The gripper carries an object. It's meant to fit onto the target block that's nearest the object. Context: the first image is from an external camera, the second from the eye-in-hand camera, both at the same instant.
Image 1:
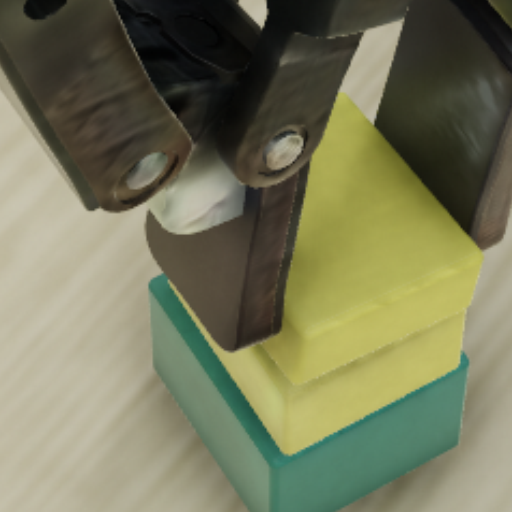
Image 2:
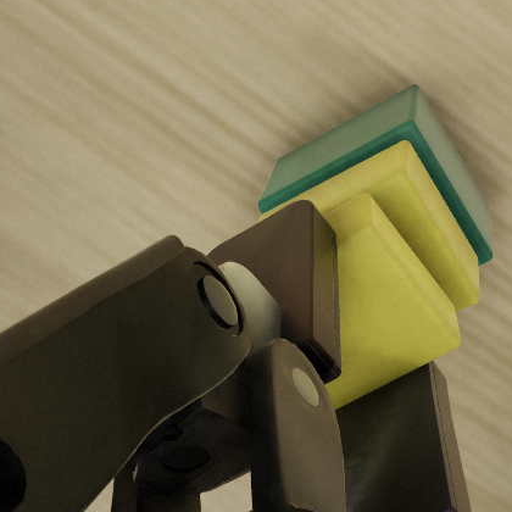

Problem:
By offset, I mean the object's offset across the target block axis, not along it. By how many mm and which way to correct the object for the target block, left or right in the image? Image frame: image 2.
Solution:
4.5 mm right

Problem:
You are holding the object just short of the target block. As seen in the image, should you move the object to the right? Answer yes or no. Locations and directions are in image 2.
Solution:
Yes

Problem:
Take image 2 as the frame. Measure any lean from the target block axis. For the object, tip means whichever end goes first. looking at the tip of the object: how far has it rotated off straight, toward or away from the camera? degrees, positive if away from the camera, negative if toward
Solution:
-5.9°

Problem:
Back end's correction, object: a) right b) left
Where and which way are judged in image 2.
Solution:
b

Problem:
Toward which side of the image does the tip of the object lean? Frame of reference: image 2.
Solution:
Left

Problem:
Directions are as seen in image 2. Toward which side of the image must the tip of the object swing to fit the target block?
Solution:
Right

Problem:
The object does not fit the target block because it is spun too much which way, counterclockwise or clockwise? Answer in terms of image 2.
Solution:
counterclockwise

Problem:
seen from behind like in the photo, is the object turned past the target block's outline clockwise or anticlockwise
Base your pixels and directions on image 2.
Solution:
anticlockwise
